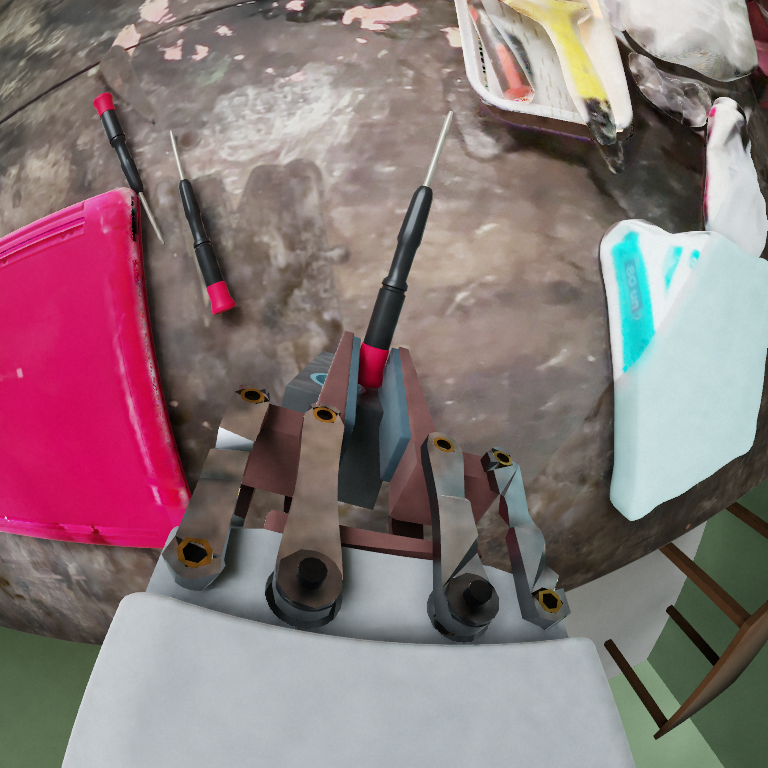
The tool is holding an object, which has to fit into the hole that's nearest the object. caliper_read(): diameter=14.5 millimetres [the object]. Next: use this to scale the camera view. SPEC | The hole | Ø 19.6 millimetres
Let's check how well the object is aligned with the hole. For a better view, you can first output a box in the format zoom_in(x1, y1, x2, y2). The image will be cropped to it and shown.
zoom_in(250, 270, 430, 450)
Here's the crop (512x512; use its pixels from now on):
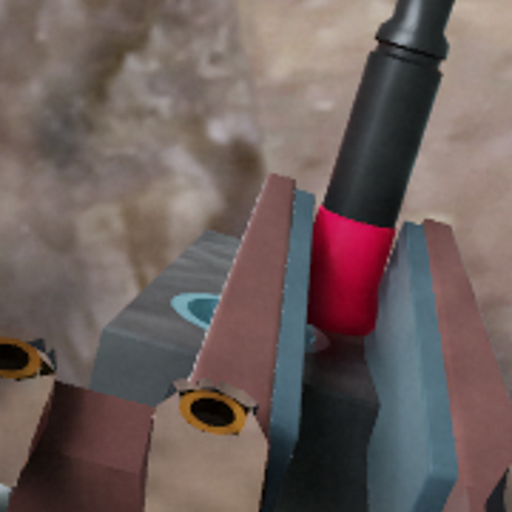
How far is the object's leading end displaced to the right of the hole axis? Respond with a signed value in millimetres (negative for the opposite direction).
11
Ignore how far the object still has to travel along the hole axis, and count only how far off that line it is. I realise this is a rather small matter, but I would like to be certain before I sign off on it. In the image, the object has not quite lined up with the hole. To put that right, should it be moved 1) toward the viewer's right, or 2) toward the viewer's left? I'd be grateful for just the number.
2
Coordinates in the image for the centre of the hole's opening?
(250, 321)
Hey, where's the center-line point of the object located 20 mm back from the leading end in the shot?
(366, 188)
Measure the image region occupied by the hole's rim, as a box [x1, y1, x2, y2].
[186, 298, 314, 346]
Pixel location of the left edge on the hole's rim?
(187, 303)
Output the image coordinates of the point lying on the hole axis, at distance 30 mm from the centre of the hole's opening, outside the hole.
(306, 125)
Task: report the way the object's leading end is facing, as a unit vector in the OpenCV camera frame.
[-0.29, 0.93, 0.23]
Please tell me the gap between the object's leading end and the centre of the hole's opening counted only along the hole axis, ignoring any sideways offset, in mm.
4 mm
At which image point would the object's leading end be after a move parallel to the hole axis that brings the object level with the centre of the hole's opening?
(320, 341)
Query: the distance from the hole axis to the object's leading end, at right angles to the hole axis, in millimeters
11 mm
